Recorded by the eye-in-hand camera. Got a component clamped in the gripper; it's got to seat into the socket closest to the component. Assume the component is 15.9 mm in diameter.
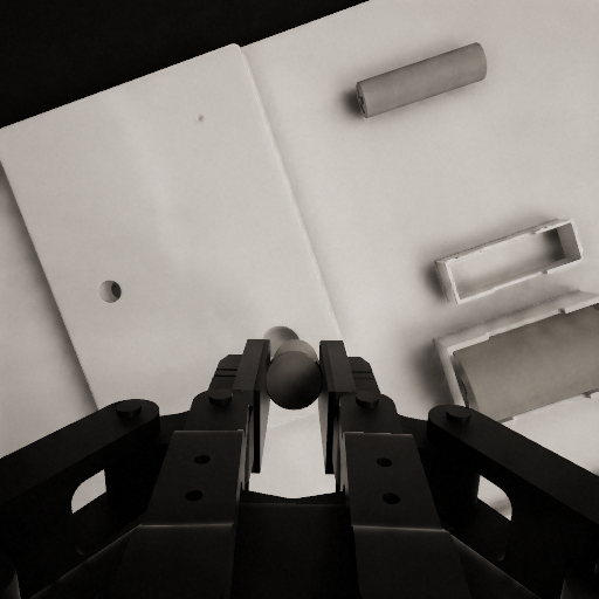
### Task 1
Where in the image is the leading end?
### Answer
(295, 361)
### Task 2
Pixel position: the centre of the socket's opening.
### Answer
(280, 346)
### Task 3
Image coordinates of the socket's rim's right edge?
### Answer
(300, 346)
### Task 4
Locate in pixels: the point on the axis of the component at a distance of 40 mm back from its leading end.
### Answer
(294, 376)
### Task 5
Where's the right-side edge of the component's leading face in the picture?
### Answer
(317, 361)
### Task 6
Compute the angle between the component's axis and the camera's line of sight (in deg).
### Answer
6.0 degrees
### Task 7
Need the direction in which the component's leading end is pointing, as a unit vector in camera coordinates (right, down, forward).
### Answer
[0.00, 0.01, 1.00]
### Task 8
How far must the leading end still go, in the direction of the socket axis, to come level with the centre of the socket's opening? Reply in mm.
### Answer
Can't tell exactly when looking along the axis: probably 18 to 41 mm. A look from the side would settle it.
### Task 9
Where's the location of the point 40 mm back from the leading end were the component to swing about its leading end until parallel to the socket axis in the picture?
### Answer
(293, 391)
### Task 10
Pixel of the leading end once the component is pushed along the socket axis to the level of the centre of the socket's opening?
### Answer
(296, 347)
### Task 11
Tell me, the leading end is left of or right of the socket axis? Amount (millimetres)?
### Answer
Right, 7 mm
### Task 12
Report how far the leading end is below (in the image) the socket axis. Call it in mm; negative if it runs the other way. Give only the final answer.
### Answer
0
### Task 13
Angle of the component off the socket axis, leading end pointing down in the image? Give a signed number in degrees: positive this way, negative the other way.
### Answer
+6.5
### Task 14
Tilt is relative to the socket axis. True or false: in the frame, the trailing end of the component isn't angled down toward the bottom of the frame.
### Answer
True
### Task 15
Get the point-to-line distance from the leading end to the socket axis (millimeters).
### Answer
7 mm
